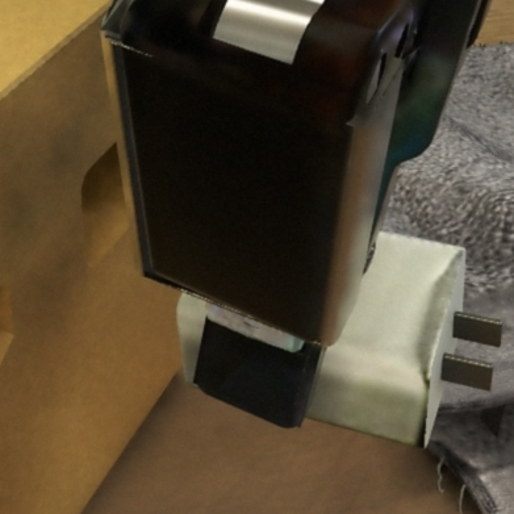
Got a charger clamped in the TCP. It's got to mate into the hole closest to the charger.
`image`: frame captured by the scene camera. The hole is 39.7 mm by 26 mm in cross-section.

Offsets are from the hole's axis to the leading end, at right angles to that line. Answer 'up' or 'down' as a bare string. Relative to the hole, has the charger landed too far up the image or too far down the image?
down
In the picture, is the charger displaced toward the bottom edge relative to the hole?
Yes
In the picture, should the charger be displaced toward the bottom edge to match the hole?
No
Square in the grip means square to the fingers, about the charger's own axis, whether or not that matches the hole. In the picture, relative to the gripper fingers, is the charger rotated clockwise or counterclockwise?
It's rotated counterclockwise.
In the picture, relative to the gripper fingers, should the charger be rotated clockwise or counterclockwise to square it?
It should be rotated clockwise.
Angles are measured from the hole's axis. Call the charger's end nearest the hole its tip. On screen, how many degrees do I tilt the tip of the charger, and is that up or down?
6°, up
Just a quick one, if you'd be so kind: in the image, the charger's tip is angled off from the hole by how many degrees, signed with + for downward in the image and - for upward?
+6°
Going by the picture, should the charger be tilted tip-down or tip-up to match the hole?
tip-up
